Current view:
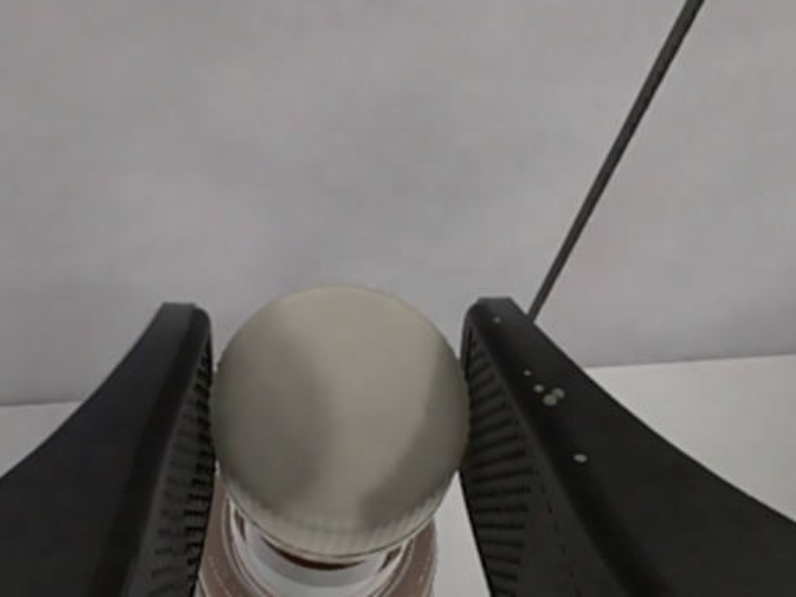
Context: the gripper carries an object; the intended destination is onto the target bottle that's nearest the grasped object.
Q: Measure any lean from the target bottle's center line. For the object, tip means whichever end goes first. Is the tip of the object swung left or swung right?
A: It's swung right.

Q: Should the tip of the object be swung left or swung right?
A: It should be swung left.

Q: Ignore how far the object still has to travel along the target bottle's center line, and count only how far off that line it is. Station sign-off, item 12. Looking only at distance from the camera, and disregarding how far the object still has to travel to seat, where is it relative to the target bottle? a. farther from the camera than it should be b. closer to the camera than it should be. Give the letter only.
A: a

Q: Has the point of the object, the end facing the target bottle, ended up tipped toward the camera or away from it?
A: Away from it
